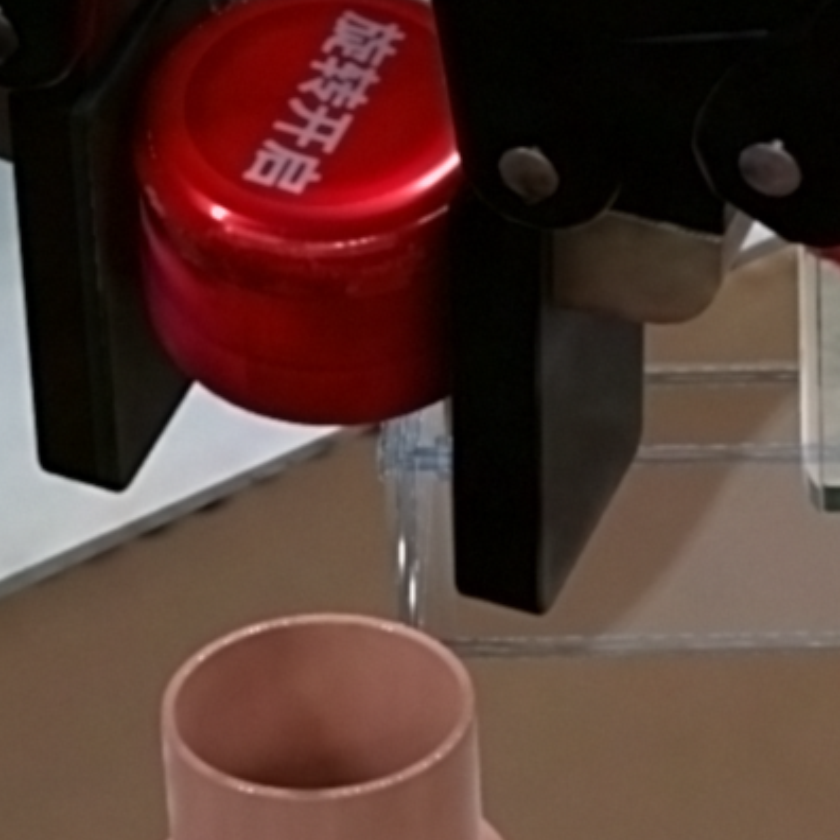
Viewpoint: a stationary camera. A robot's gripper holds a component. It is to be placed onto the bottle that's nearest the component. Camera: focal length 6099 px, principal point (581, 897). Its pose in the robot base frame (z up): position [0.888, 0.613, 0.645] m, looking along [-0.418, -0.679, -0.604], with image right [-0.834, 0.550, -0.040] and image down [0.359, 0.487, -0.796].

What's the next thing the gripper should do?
Tilt the component's tail end 16 degrees away from the camera, pivoting on its bottom. Shift the component 0.004 m left and 0.010 m towards the camera. Then guide it straight on.

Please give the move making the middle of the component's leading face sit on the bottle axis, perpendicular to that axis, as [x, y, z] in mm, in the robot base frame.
[8.4, 7.1, 0.0]

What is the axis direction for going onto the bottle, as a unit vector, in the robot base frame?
[0.00, 0.00, -1.00]

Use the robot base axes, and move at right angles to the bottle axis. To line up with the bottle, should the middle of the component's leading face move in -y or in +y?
+y
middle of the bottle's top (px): (317, 701)
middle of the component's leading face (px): (338, 286)
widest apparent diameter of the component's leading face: 384 px
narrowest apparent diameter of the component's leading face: 283 px
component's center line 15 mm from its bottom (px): (328, 144)
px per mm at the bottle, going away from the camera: 7.7
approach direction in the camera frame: [0.04, 0.80, 0.60]
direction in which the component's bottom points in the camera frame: [0.02, 0.60, 0.80]
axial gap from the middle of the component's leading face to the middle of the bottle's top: 0.030 m
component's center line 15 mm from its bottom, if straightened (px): (325, 107)
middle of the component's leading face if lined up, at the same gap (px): (290, 364)
